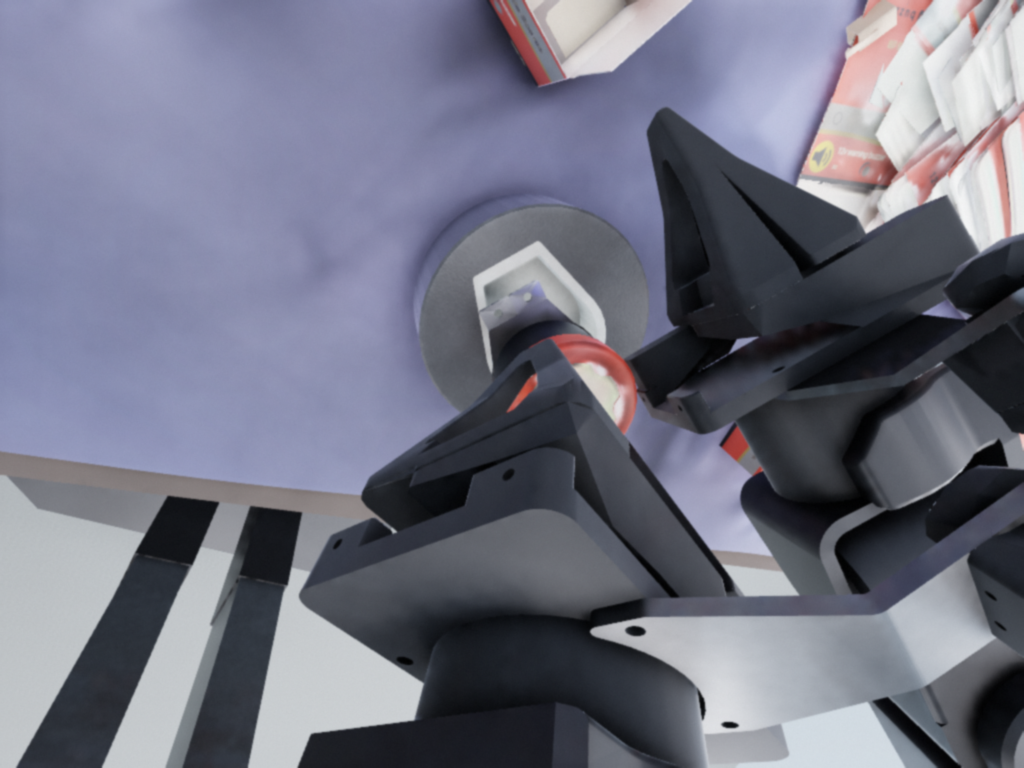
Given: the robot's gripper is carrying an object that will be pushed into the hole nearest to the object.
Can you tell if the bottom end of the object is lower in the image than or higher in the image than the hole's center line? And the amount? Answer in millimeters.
1.2 mm lower

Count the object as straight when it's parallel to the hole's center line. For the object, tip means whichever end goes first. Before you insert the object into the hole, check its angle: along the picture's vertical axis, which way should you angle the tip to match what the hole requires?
Up

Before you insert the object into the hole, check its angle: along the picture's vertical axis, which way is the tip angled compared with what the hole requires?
Down

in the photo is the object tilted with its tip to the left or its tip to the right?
right

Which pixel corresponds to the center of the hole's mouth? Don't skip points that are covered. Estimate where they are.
(540, 330)

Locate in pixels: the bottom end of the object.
(540, 359)

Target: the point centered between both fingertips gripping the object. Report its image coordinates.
(574, 396)

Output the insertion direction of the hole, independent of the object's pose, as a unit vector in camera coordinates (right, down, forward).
[-0.24, -0.46, 0.86]

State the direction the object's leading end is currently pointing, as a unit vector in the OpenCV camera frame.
[-0.18, -0.38, 0.91]

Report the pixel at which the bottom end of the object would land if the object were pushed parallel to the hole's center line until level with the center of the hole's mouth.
(522, 334)
